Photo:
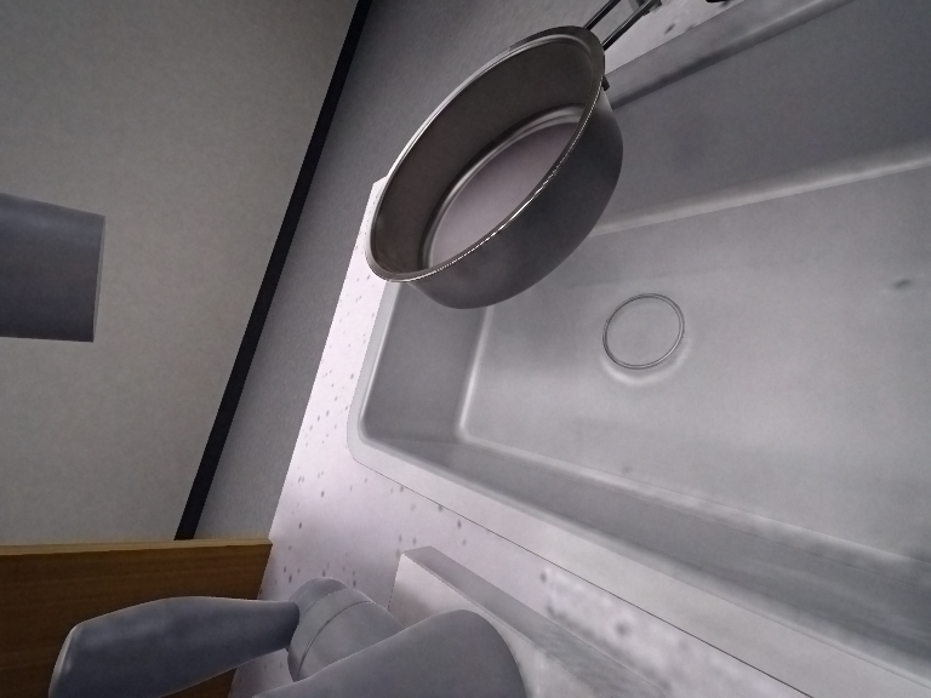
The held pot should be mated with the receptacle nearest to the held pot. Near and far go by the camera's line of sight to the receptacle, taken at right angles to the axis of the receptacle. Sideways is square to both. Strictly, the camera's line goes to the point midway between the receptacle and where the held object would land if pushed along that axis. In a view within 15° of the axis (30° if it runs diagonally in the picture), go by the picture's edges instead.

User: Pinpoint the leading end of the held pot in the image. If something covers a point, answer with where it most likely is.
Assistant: (508, 211)

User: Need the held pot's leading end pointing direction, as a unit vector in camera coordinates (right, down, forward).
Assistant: [0.63, 0.41, 0.66]

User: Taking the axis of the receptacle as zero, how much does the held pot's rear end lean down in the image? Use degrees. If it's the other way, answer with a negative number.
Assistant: -7.9

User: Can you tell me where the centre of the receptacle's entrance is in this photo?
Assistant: (556, 285)

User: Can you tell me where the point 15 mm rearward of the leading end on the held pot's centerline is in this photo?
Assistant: (485, 184)

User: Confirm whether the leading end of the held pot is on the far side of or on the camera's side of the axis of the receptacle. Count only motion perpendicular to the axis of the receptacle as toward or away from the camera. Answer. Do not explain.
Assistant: Far side

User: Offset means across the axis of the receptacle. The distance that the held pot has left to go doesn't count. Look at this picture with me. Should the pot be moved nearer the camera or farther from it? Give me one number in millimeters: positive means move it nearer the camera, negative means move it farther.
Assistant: +26 mm

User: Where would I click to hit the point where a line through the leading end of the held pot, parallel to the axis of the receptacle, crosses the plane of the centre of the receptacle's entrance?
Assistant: (537, 235)

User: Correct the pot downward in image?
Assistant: Yes

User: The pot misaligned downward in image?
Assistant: No
